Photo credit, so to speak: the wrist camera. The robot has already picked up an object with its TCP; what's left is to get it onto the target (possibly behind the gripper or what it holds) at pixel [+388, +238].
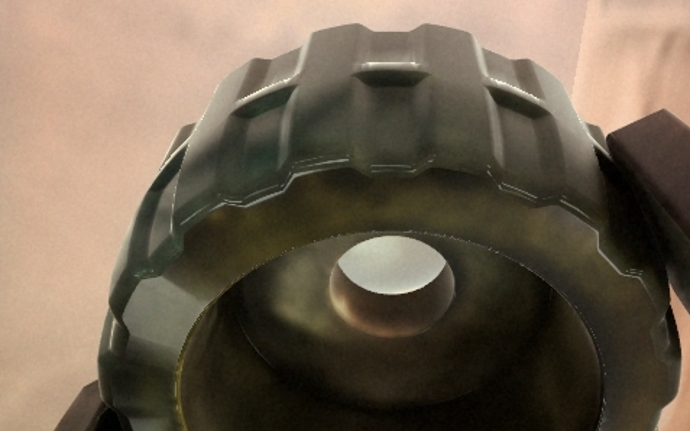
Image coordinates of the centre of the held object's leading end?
(392, 243)
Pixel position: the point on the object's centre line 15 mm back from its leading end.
(391, 316)
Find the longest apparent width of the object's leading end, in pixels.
469 px
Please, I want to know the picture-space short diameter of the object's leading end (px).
392 px
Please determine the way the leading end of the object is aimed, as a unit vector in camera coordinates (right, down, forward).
[-0.02, -0.49, 0.87]
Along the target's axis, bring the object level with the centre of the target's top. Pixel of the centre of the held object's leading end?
(391, 235)
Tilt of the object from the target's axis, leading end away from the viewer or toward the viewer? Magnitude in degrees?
away, 1 degree
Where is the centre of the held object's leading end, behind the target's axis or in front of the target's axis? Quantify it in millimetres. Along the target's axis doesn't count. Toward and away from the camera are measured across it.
in front, 0.3 mm
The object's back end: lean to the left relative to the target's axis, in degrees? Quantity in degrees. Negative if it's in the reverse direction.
4
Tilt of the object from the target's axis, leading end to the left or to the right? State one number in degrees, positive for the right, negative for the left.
4
